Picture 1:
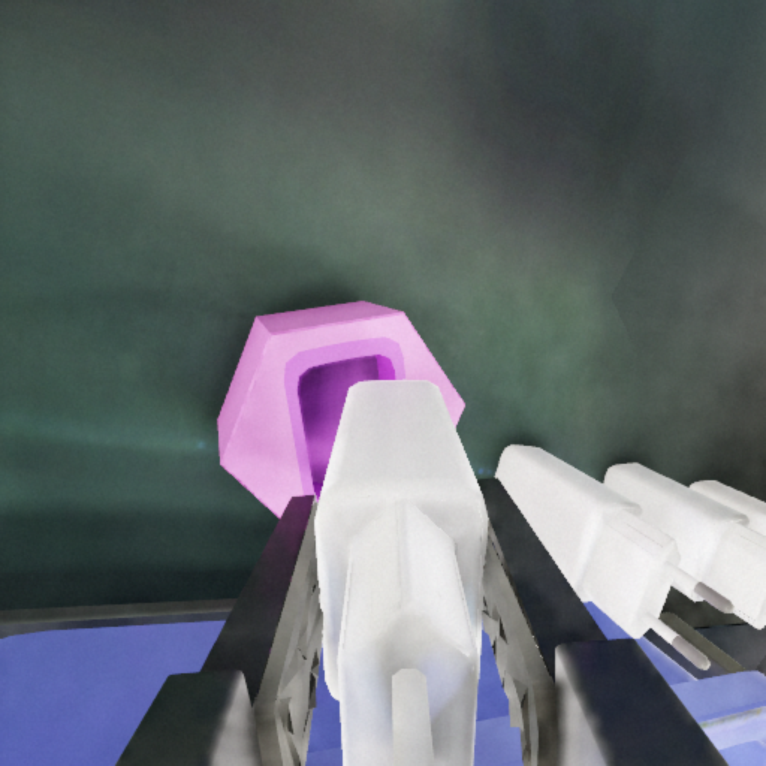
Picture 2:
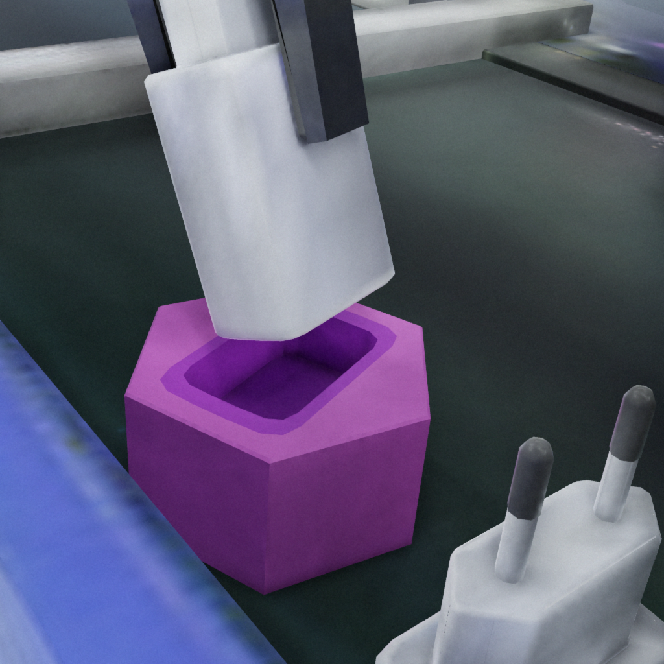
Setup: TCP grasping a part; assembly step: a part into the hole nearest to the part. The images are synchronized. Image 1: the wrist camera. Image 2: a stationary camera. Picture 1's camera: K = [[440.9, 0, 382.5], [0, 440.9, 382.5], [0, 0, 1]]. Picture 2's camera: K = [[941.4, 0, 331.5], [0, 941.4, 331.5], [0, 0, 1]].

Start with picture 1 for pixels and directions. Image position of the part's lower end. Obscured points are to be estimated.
[394, 450]

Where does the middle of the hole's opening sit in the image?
[354, 432]

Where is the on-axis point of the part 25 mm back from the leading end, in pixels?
[396, 501]

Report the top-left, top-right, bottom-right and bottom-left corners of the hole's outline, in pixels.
[293, 369], [393, 350], [405, 485], [317, 511]

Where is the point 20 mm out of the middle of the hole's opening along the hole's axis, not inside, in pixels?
[378, 460]

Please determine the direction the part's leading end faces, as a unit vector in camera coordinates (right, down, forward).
[0.00, -0.28, 0.96]

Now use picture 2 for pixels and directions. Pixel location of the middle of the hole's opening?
[284, 356]

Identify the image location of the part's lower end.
[308, 306]

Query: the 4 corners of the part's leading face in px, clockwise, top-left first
[206, 340], [321, 276], [404, 275], [292, 345]

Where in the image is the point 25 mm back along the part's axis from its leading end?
[280, 195]

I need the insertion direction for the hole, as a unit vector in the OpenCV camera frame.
[-0.07, 0.85, 0.52]

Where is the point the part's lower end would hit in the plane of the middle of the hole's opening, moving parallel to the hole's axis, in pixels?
[304, 367]

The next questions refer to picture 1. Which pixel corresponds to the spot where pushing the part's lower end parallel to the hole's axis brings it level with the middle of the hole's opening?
[374, 430]

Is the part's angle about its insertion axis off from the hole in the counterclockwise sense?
No.

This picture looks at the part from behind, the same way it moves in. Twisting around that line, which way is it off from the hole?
Clockwise.

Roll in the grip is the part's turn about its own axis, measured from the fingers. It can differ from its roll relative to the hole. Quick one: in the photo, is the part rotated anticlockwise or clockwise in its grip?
It's rotated clockwise in its grip.

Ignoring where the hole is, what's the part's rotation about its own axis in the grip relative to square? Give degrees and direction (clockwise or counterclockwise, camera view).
5.2° clockwise

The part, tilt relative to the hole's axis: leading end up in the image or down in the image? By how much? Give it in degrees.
0.4 deg up

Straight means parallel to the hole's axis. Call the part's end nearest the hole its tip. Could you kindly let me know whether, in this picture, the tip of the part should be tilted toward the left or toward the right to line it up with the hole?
The tip should be tilted toward the left.
